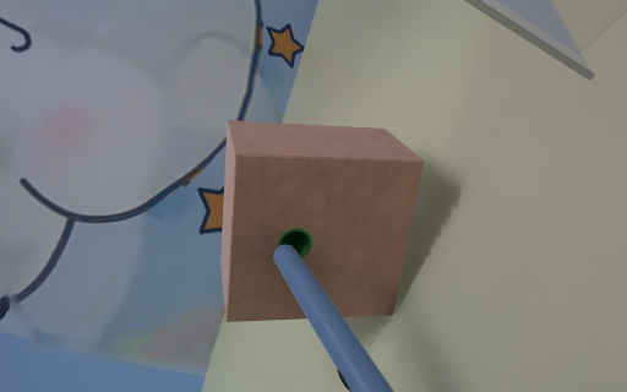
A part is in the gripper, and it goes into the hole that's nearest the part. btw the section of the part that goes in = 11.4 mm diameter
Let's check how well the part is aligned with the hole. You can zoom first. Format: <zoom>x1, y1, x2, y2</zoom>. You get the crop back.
<zoom>210, 170, 350, 310</zoom>
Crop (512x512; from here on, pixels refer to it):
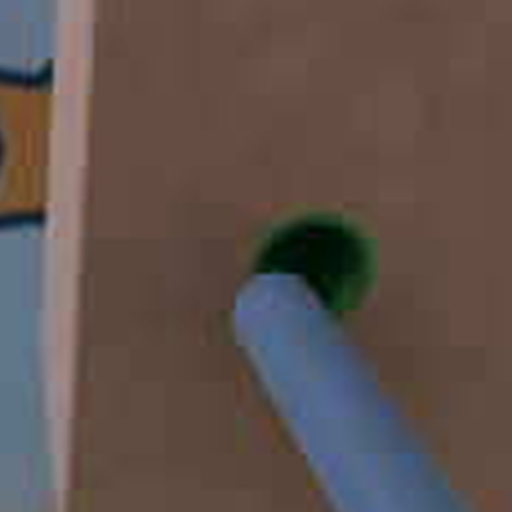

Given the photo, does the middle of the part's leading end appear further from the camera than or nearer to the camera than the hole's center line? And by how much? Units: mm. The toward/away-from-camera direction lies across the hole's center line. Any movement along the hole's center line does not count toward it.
4.9 mm nearer

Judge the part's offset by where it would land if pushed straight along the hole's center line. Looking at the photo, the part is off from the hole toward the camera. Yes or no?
Yes

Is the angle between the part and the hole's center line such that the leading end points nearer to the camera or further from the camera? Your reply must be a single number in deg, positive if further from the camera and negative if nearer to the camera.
-17.9

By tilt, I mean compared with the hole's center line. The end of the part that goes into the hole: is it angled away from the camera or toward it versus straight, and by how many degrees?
Toward the camera, 17.9°

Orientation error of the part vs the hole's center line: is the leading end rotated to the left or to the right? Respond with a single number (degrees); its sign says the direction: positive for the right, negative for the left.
-10.6

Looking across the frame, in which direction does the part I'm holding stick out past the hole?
To the left.
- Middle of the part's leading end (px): (264, 296)
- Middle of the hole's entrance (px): (312, 270)
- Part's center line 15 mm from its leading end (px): (319, 382)
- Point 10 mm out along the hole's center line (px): (327, 310)
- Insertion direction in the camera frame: [-0.21, -0.39, 0.90]
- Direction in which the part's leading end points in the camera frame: [-0.45, -0.56, 0.69]
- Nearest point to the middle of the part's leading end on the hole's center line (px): (327, 311)
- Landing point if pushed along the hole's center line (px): (251, 255)
